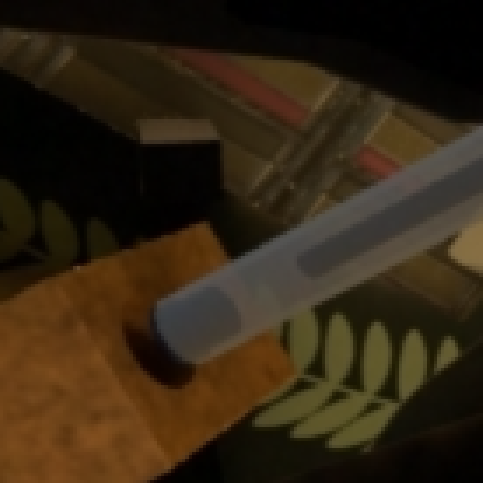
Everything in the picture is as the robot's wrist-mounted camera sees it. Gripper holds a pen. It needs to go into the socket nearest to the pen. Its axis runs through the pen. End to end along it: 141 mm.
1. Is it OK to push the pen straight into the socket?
No. Swing the pen's rear end 16° to the far side, pivoting on its leading end. Shift the pen 2.2 mm to the far side. Then slide it straight in.
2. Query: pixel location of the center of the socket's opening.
(159, 341)
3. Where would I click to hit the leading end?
(171, 335)
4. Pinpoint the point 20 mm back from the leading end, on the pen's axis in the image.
(285, 276)
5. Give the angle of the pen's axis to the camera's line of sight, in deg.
40
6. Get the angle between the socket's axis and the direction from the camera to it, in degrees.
56
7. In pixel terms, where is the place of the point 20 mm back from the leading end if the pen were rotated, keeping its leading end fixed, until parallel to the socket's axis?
(310, 259)
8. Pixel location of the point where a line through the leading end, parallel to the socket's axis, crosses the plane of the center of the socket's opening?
(150, 347)
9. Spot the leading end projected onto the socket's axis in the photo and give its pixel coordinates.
(180, 329)
